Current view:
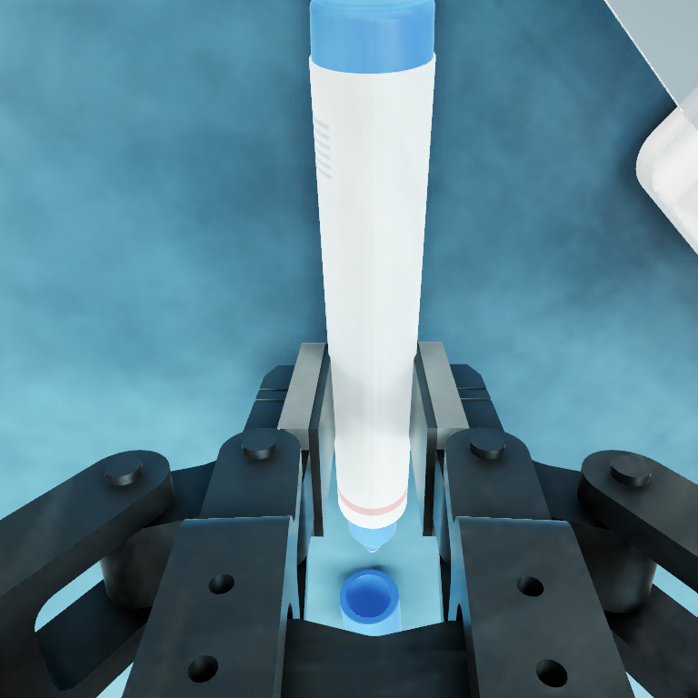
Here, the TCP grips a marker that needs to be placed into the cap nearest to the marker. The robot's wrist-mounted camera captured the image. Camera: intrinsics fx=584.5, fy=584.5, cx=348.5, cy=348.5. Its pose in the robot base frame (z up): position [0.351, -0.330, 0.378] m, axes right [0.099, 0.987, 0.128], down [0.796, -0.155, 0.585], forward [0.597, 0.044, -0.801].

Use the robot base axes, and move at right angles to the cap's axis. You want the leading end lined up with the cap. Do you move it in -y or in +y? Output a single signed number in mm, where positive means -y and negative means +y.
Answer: 3
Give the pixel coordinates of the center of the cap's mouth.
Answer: (369,595)
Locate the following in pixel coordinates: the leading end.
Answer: (372,550)
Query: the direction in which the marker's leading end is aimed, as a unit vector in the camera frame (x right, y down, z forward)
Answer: [0.03, 0.75, 0.66]
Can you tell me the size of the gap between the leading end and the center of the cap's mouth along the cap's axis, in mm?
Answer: 24
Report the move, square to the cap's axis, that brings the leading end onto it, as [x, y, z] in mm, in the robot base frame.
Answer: [0.0, -2.9, -0.3]
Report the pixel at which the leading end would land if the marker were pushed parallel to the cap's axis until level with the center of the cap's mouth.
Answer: (378,595)
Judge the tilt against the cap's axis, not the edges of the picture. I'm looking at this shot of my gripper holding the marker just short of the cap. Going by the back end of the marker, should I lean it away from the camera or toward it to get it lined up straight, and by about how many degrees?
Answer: Away from the camera, 4.7°
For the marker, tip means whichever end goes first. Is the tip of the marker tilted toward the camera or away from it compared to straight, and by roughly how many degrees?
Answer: Away from the camera, 4.7°
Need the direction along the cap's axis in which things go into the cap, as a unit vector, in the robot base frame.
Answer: [1.00, 0.00, 0.00]
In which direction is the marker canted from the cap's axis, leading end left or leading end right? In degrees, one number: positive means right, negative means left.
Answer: -3.7
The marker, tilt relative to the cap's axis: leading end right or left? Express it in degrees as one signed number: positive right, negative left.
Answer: -3.7
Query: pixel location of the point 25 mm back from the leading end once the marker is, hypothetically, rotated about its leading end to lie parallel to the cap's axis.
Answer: (365,494)
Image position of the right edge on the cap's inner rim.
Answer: (390,592)
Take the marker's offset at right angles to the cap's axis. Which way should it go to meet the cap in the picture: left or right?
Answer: Left
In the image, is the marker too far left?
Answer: No
